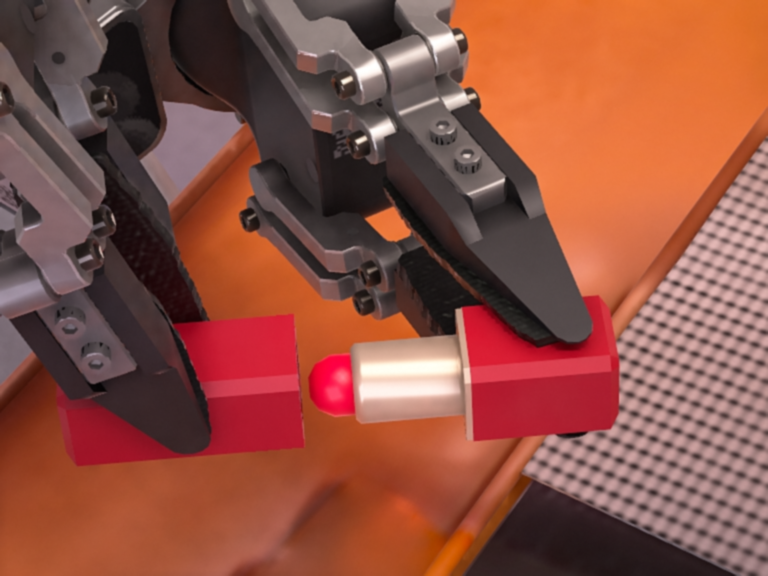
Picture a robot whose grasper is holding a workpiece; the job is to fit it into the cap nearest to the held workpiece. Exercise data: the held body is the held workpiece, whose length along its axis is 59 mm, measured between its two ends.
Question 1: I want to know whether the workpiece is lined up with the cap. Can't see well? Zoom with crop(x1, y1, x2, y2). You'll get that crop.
crop(210, 190, 540, 520)
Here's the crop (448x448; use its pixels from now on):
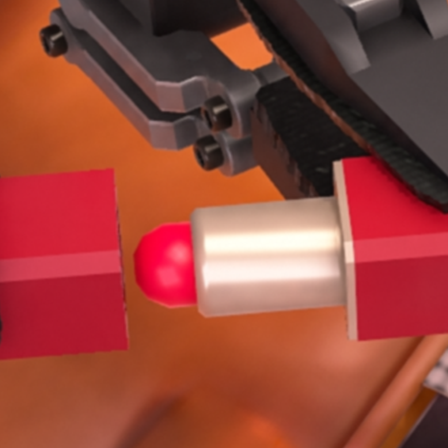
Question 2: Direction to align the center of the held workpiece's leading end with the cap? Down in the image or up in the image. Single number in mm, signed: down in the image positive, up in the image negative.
-1.6
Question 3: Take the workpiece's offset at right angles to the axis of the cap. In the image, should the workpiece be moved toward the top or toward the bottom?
Top
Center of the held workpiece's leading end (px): (134, 268)
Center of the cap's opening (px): (121, 258)
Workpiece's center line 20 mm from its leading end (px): (274, 256)
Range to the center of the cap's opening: 50.6 cm
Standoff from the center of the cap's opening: 1.9 mm
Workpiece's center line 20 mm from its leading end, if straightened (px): (274, 256)
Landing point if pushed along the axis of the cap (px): (121, 269)
